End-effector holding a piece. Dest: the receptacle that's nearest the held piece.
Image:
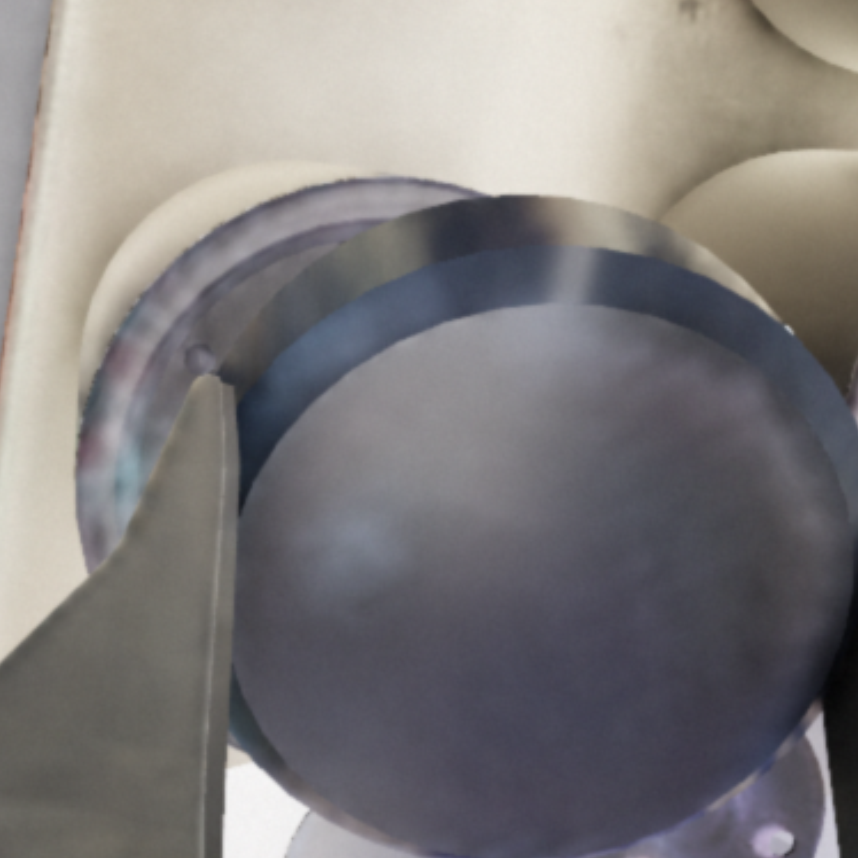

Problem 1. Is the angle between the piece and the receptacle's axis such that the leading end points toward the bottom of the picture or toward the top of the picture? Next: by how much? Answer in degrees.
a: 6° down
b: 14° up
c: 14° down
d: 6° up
b

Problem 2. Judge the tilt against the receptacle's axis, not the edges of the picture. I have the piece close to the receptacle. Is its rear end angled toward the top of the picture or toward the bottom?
Bottom
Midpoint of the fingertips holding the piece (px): (529, 477)
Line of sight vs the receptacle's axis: 16°
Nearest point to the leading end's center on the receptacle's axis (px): (466, 585)

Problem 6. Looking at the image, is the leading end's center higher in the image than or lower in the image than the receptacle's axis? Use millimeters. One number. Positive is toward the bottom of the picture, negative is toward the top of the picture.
-7.8
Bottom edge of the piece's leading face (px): (487, 771)
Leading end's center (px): (503, 501)
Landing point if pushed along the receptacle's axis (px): (414, 420)
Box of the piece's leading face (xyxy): [185, 194, 819, 770]
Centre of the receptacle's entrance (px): (385, 486)
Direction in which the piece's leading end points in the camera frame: [-0.02, -0.34, 0.94]
